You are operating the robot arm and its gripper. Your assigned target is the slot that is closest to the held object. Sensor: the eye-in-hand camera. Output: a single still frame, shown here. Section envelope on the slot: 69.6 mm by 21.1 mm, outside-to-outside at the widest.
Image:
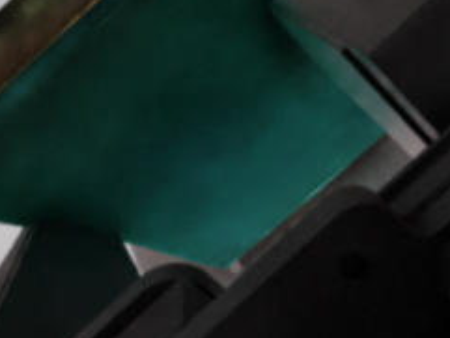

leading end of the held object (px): [292, 173]
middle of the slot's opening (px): [295, 173]
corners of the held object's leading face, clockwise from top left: [195, 218], [357, 78], [398, 123], [226, 271]
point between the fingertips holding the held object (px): [177, 93]
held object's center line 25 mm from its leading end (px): [258, 153]
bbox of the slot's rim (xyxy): [194, 74, 403, 274]
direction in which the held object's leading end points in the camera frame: [0.43, 0.38, 0.82]
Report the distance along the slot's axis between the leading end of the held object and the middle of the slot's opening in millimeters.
Unclear when looking along the axis: probably 0 to 20 mm. A look from the side would settle it.
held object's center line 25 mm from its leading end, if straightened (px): [273, 170]
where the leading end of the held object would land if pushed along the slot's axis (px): [295, 173]
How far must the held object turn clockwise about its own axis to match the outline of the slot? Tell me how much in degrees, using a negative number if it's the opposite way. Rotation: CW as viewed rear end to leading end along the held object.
-1
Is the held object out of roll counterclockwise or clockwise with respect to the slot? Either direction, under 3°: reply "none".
none
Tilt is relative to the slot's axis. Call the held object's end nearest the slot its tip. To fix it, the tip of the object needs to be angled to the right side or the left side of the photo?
It needs to be angled to the left side.
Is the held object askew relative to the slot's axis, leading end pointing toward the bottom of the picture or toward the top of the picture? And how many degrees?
11° down
